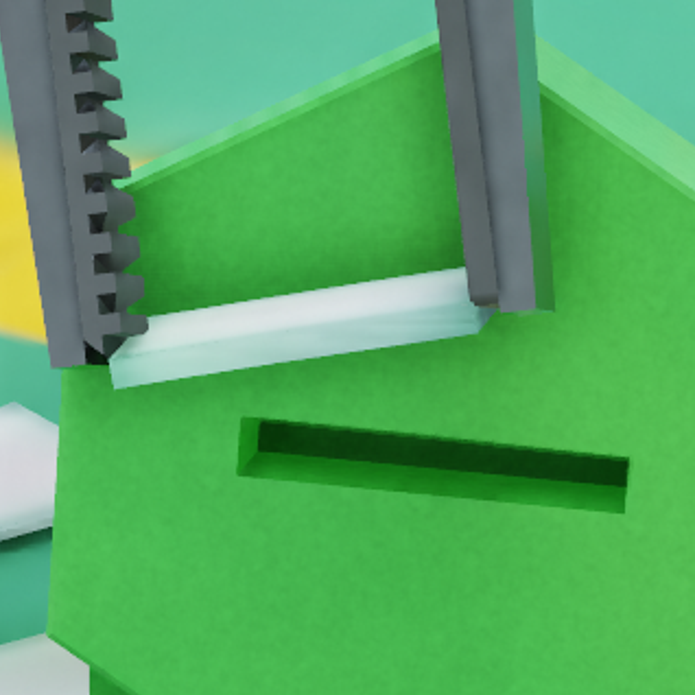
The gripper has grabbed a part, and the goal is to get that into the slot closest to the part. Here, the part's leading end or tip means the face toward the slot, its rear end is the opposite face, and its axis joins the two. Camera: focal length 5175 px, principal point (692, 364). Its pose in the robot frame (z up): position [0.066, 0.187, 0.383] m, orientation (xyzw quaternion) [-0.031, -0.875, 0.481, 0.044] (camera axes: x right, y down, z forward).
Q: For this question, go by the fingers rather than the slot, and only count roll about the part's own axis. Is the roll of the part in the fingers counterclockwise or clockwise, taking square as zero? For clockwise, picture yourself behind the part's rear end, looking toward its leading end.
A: Counterclockwise

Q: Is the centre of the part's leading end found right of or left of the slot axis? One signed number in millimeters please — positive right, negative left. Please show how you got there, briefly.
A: Leading end at (329, 301), slot at (432, 465)
Gap along the axis ≈ 11.9 mm
Pushed straight in, it lands at (348, 280)
Its miss has a component of 81.4 px left
Scale that way ≈ 9.47 px/mm
Offset = 81.4 / 9.47 = 8.6 mm
=> -8.6

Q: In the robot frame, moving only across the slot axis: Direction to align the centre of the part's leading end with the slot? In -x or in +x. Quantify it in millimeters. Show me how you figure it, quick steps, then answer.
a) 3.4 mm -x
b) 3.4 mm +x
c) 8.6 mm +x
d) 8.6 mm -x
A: Move right ≈ 8.6 mm, along [-0.98, 0.19, 0.08]
Move down in the image ≈ 19.5 mm, along [-0.01, 0.36, -0.93]
x: 8.6 × -0.98 + 19.5 × -0.01 = -8.6 mm
=> d

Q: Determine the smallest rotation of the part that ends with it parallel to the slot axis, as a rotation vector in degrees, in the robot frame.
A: [1, 0, -1]

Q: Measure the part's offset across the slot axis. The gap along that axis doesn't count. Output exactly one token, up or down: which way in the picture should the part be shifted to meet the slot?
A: down

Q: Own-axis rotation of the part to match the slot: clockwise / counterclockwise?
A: Clockwise

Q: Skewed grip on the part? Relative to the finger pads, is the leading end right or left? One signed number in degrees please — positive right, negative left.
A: -1

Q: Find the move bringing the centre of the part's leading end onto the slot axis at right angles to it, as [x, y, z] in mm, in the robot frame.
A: [-8.6, 8.6, -17.5]

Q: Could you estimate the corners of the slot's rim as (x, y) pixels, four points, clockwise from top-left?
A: (240, 415), (629, 455), (624, 516), (236, 475)

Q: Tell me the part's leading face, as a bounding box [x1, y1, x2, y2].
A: [147, 259, 513, 344]

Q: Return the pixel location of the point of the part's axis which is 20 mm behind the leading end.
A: (298, 343)

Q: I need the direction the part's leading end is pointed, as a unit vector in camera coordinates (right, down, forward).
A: [0.08, -0.22, 0.97]

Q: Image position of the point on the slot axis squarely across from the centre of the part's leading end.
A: (415, 490)

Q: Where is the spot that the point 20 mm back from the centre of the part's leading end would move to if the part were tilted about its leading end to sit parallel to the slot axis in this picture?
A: (296, 339)
